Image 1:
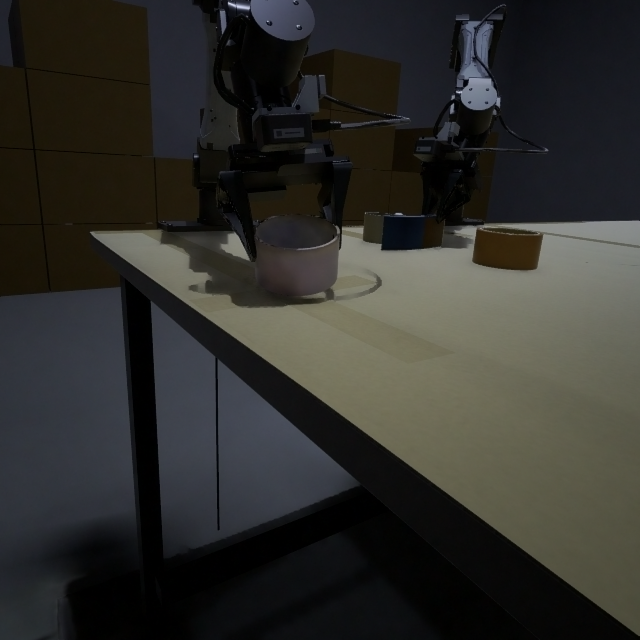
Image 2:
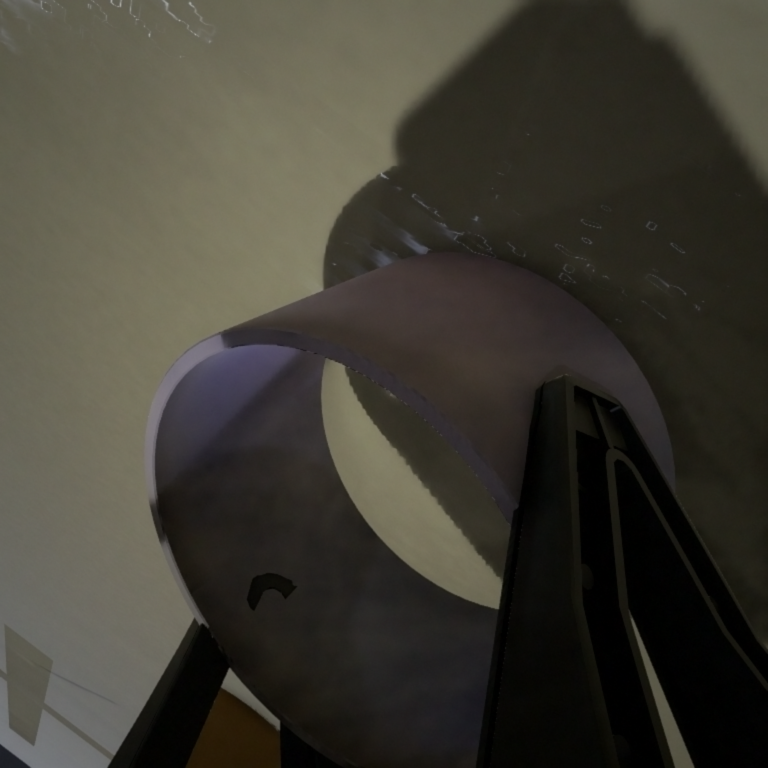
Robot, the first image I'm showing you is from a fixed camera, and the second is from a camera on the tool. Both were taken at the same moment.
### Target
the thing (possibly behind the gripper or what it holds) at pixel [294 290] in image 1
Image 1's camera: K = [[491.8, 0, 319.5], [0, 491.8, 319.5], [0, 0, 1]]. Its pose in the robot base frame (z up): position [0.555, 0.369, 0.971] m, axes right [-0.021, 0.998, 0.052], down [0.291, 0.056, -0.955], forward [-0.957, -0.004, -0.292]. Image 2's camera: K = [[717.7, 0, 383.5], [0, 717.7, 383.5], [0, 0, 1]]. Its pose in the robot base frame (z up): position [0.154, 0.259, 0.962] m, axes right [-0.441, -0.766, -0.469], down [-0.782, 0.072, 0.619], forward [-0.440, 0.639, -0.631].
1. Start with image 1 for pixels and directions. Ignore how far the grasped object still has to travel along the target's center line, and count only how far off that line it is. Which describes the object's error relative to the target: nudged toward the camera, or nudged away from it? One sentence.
It's nudged away from the camera.
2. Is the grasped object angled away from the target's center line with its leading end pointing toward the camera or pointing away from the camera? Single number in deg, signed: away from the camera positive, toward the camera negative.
+18
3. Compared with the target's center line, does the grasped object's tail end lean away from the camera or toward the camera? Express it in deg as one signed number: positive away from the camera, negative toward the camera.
-18
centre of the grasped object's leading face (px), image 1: [296, 274]
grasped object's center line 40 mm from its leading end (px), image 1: [296, 238]
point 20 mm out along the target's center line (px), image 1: [295, 270]
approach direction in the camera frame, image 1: [-0.05, 0.96, 0.29]
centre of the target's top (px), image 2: [500, 396]
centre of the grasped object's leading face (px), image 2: [467, 450]
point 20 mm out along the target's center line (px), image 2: [464, 459]
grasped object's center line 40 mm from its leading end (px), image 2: [349, 552]
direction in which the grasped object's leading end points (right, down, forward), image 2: [0.57, -0.35, 0.74]
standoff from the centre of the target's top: 16.2 mm
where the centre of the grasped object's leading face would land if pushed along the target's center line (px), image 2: [496, 400]
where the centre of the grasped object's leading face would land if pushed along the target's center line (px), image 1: [295, 290]
